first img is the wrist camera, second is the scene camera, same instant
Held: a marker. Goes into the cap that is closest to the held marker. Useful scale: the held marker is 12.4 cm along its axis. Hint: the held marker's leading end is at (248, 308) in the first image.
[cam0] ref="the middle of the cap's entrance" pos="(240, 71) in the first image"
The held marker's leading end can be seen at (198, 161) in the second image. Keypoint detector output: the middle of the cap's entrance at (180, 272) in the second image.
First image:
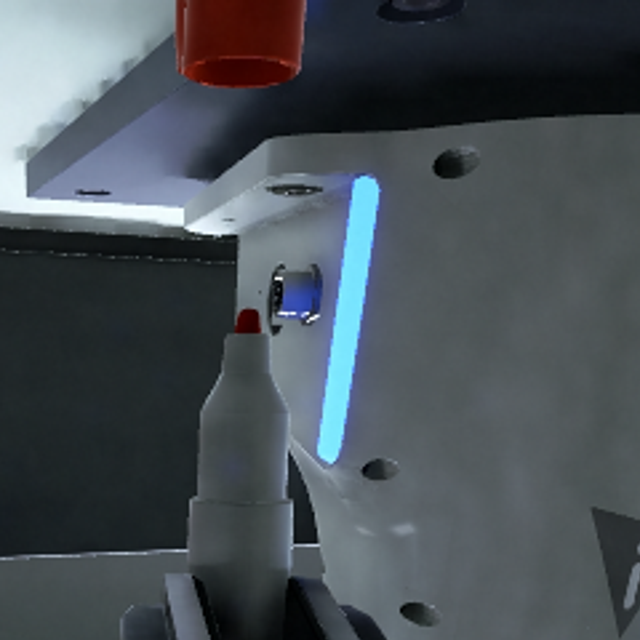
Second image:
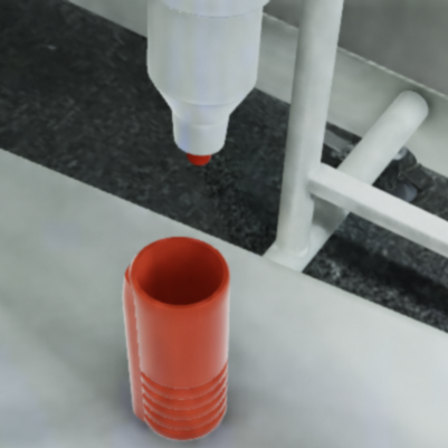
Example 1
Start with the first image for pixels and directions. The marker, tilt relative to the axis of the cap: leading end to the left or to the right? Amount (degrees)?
left, 1 degree

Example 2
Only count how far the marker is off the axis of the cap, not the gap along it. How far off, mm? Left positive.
-3.2 mm

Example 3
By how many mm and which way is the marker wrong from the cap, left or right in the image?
3.2 mm right

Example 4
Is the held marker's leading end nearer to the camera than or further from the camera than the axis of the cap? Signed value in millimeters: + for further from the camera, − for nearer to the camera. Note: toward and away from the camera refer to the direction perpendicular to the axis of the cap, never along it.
4.9

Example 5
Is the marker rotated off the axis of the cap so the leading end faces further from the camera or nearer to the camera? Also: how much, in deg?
further, 4 degrees

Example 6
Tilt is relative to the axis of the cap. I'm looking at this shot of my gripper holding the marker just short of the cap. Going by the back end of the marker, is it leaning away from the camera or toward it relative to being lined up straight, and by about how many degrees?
Toward the camera, 4°
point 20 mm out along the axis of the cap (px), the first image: (232, 224)
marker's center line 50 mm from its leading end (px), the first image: (236, 616)
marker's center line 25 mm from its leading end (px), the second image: (205, 13)
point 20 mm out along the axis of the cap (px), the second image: (179, 190)
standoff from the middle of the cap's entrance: 31.6 mm
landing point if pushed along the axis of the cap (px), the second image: (196, 296)
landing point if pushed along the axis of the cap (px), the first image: (262, 80)

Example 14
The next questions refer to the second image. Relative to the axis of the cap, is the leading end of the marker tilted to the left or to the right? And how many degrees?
left, 1 degree

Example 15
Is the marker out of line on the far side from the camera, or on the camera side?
On the camera side, 5.2 mm.

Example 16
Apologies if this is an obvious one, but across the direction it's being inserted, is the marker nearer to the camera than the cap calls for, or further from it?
nearer
